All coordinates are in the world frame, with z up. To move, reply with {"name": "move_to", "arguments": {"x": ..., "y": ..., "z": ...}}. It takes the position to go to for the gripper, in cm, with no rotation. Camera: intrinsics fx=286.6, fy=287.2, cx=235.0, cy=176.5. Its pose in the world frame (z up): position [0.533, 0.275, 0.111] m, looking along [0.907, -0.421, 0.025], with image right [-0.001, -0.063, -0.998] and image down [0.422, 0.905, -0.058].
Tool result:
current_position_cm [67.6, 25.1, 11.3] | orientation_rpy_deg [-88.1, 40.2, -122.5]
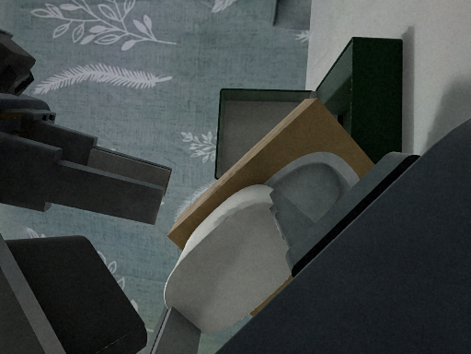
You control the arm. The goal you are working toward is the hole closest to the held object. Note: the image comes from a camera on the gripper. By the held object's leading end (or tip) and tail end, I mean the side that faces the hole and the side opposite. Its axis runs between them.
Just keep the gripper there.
{"name": "move_to", "arguments": {"x": 67.6, "y": 25.1, "z": 11.3}}
